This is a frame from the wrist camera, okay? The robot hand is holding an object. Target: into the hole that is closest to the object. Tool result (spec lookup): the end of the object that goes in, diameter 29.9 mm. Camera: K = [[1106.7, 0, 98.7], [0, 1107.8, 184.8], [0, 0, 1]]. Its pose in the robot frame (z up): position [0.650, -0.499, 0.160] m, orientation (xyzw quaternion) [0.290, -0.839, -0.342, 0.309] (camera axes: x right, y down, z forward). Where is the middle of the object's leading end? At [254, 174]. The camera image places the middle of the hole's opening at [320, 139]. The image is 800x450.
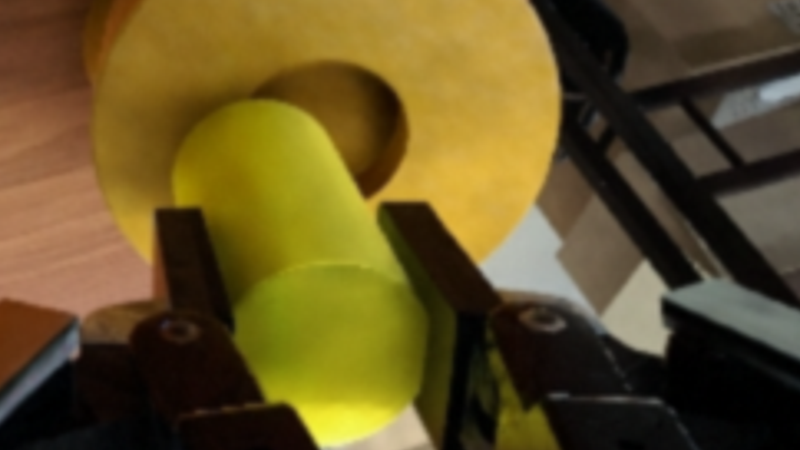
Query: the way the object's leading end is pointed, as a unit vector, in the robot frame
[-0.52, 0.11, -0.85]
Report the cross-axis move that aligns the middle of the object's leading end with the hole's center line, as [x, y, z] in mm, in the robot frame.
[-3.0, -12.8, 1.9]
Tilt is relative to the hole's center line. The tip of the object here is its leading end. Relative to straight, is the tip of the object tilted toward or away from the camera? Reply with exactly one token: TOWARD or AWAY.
AWAY
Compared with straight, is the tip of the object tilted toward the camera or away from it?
The tip is tilted 3° away from the camera.
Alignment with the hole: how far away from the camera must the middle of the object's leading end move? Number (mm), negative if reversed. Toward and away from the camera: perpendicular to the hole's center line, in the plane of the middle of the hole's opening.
-4.0
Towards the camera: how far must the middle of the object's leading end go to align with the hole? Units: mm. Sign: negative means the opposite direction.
+4.0
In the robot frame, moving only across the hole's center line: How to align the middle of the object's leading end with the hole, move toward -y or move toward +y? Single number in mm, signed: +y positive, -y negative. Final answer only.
-12.8
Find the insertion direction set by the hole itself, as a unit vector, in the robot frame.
[-0.53, 0.00, -0.85]
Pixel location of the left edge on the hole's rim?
[234, 154]
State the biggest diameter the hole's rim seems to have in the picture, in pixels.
176 px
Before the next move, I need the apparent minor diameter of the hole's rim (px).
152 px
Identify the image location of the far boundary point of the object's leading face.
[267, 245]
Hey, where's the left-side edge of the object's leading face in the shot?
[173, 192]
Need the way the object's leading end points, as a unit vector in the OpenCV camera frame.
[-0.02, -0.43, 0.90]
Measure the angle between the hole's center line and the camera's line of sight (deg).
28°
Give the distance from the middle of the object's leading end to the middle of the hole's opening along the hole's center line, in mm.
1.6 mm
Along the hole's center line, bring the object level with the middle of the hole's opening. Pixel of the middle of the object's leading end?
[253, 170]
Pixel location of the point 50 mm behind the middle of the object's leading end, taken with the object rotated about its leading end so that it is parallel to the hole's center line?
[272, 344]
